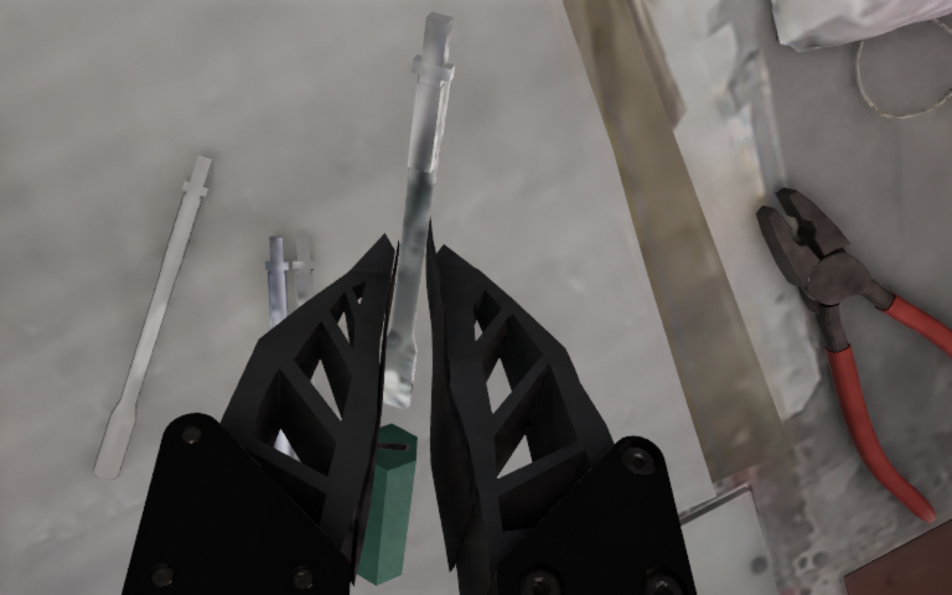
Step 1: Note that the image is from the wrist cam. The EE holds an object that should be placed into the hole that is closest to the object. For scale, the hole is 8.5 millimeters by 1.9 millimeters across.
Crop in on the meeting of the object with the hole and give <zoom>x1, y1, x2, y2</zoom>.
<zoom>280, 280, 510, 510</zoom>
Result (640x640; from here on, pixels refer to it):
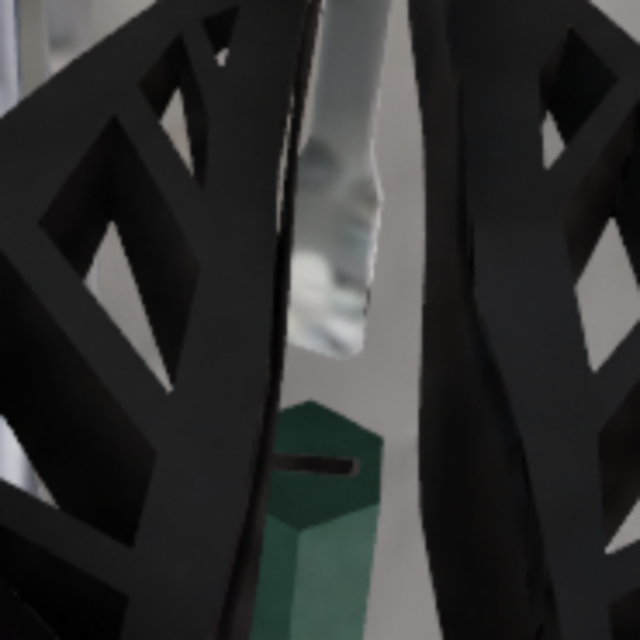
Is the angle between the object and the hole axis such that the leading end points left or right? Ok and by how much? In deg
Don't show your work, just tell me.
Left, 1.1°
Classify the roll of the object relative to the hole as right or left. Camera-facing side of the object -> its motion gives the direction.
Left
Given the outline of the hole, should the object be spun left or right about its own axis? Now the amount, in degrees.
Right, 16.9°
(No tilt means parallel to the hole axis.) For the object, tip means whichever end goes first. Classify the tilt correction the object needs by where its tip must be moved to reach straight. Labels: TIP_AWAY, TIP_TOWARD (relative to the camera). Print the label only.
TIP_TOWARD
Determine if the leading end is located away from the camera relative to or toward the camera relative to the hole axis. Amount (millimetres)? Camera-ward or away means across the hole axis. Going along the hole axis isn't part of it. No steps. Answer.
Toward, 4.0 mm
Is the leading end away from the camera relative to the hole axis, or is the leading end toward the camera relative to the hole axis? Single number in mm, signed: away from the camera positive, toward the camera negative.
-4.0
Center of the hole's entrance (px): (305, 463)
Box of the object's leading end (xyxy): [271, 329, 359, 365]
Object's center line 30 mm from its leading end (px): (348, 85)
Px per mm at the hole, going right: 11.0
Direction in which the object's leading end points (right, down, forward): [-0.15, 0.75, 0.64]
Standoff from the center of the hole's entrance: 19.2 mm
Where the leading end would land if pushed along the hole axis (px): (300, 497)
